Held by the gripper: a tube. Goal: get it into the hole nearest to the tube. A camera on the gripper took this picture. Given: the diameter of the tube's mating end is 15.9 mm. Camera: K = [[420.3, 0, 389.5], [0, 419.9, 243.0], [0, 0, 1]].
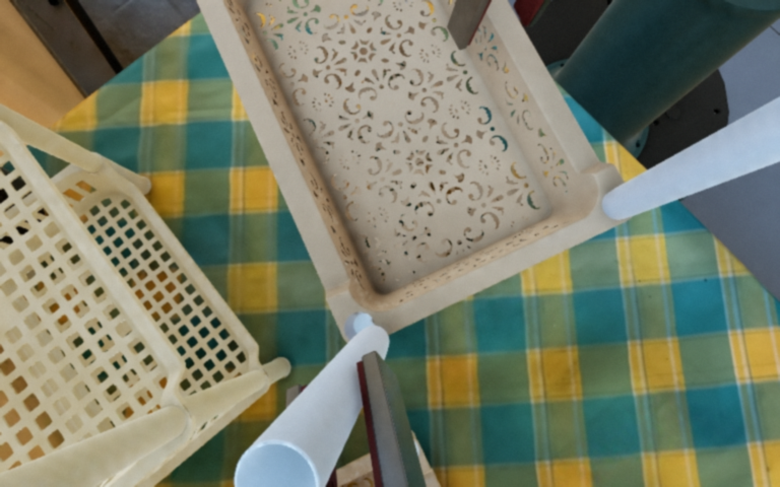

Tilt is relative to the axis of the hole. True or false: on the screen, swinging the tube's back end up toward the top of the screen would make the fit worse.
False

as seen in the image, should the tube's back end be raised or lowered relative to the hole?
it should be raised.

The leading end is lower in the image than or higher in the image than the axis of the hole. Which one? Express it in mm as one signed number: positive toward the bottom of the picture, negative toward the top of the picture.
5.5

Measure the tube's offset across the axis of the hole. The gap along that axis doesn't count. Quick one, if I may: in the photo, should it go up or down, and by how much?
Up, 5.5 mm

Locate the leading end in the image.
(373,340)

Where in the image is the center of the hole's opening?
(359,327)

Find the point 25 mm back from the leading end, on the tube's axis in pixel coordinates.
(364,354)

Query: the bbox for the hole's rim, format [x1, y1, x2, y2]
[344, 311, 375, 343]

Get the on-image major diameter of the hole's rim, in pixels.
32

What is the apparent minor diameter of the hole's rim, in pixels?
31

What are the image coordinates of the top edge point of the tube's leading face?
(373,325)

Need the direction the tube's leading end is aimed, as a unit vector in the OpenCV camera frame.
[0.12, -0.01, 0.99]

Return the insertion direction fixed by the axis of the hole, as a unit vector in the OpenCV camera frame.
[0.02, 0.15, 0.99]

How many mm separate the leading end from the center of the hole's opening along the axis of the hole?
Hard to tell when looking along the axis: probably 13 to 36 mm. A look from the side would settle it.

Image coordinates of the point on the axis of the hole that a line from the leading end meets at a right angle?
(356,329)

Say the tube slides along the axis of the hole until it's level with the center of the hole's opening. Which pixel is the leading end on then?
(375,338)
